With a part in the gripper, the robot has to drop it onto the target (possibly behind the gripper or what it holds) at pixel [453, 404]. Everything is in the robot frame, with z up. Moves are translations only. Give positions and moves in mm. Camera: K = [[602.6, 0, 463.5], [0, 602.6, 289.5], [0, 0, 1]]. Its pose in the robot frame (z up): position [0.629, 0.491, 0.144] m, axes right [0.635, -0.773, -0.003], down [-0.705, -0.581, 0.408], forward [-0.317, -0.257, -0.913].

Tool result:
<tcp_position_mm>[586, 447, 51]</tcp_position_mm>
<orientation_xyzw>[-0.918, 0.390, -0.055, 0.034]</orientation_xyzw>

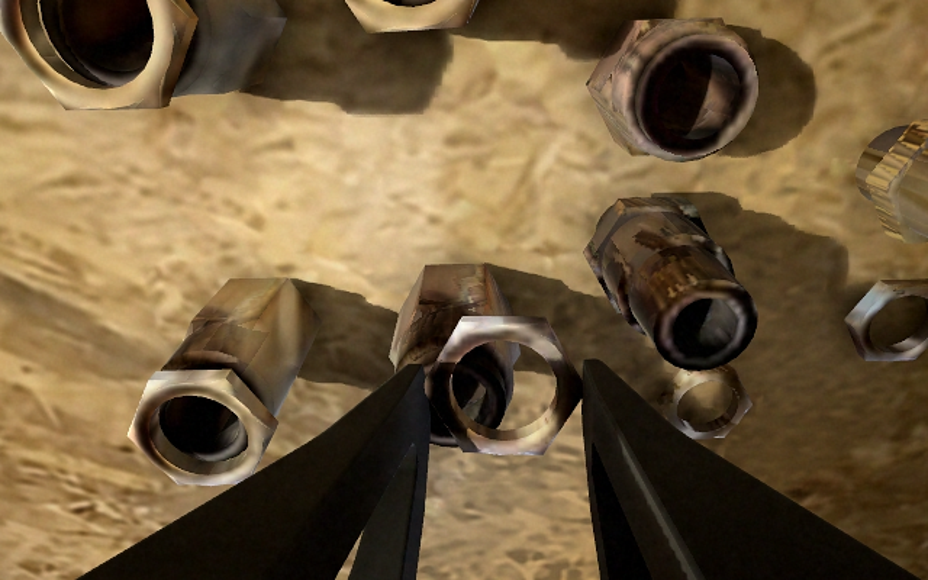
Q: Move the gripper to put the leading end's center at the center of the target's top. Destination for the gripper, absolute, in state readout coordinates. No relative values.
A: [573, 448, 45]
